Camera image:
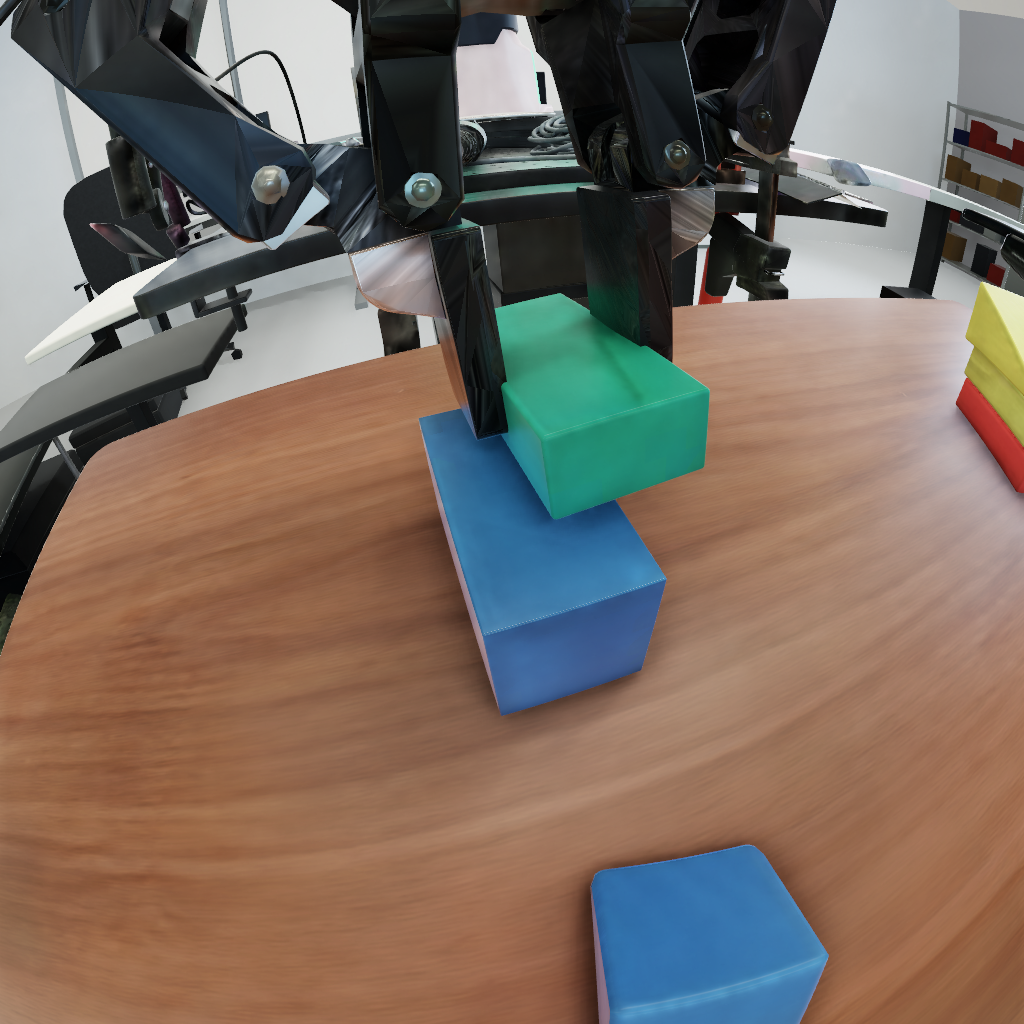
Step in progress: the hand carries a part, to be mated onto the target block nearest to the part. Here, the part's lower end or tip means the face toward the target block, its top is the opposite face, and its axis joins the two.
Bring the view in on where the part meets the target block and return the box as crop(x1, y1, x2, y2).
crop(330, 110, 900, 680)
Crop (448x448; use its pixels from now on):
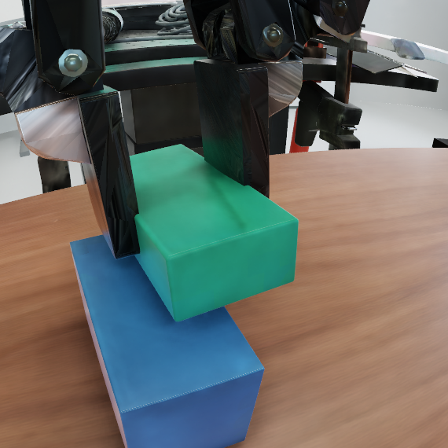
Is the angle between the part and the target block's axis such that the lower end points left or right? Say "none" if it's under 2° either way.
right
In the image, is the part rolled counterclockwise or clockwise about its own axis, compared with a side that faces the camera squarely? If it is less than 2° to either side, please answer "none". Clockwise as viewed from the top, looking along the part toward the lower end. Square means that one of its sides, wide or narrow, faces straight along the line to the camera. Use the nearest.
counterclockwise
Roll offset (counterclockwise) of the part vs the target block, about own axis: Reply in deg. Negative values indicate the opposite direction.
+1
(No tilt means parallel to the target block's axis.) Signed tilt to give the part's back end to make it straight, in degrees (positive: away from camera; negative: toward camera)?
-3°
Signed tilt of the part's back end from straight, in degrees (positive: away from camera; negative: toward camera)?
+3°
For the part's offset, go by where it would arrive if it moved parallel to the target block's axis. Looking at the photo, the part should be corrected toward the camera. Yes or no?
Yes
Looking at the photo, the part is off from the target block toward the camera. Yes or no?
No
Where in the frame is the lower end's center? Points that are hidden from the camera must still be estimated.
[182, 236]
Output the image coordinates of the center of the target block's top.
[148, 291]
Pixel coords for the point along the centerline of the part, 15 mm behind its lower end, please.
[175, 183]
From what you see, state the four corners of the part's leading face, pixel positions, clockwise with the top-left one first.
[104, 209], [186, 186], [296, 282], [174, 325]
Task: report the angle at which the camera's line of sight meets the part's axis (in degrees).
60°
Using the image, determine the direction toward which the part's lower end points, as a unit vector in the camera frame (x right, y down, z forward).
[0.16, 0.75, 0.65]
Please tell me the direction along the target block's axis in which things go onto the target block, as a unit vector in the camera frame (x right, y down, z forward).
[0.07, 0.72, 0.69]
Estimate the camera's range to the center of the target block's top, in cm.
9.1 cm
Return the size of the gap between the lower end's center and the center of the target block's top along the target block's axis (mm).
4 mm
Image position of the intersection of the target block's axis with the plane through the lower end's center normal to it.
[147, 277]
